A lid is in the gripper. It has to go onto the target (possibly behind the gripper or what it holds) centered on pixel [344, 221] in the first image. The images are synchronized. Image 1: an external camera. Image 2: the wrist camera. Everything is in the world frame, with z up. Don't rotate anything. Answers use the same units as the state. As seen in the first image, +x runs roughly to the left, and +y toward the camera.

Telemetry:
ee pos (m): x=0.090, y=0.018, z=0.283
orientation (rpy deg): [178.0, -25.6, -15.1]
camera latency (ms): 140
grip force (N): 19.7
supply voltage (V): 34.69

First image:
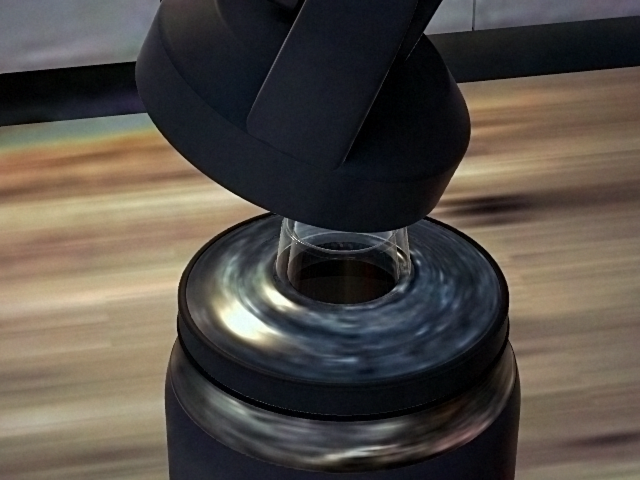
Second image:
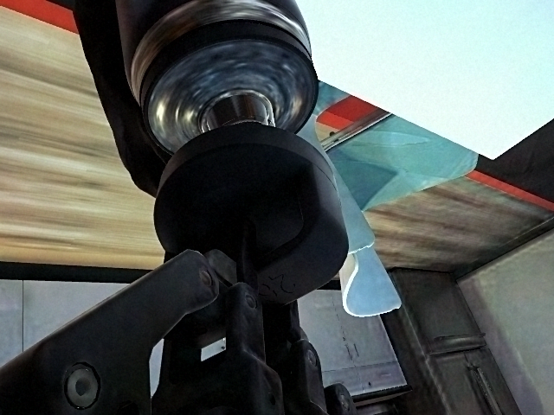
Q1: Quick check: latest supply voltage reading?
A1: 34.69 V
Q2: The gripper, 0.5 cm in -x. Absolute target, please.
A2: x=0.085, y=0.018, z=0.283
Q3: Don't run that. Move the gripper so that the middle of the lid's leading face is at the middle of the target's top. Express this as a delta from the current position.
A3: x=-0.010, y=0.015, z=-0.018
